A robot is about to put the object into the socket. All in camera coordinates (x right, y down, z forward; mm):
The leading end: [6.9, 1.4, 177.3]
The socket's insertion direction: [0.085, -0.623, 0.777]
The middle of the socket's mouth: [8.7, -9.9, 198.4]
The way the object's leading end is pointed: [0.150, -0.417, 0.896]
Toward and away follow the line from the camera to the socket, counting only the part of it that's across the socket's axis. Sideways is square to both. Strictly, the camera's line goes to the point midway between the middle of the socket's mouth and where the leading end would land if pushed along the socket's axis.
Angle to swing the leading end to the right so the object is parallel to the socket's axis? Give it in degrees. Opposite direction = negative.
-4
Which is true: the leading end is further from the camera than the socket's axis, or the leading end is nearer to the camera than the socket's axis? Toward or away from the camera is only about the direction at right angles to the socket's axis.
Nearer
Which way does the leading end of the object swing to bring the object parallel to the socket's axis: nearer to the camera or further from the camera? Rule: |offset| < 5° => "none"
Nearer
